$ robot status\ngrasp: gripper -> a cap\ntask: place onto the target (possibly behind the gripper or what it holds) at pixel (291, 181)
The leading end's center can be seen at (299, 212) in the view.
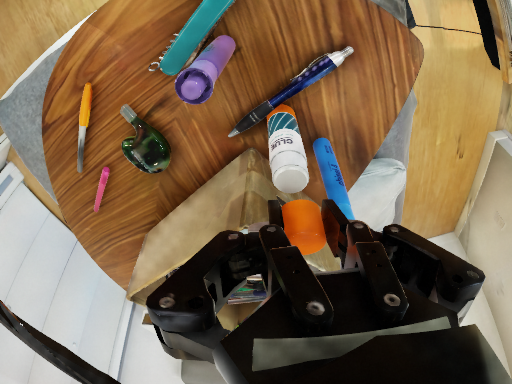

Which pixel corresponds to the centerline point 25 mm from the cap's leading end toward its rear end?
(303, 245)
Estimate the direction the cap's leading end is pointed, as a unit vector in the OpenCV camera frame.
[-0.01, -0.75, 0.66]
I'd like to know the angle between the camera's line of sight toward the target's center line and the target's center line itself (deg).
40°
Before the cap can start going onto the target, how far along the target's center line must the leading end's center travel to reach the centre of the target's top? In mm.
15 mm
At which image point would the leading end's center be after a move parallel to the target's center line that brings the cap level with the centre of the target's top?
(296, 197)
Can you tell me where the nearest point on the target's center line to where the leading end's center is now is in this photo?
(293, 196)
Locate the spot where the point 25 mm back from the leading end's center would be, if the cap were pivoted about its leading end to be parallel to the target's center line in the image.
(302, 243)
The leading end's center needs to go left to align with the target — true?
Yes
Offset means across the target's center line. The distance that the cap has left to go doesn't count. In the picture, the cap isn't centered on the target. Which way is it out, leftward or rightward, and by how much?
Rightward, 2 mm
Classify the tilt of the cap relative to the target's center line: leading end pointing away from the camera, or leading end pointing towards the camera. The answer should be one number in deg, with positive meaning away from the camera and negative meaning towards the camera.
-7
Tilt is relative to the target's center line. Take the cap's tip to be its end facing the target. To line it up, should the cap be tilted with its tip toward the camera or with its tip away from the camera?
Tilt it 7° with its tip away from the camera.
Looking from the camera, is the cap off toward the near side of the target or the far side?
Far side
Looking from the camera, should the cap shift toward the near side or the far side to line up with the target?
Near side
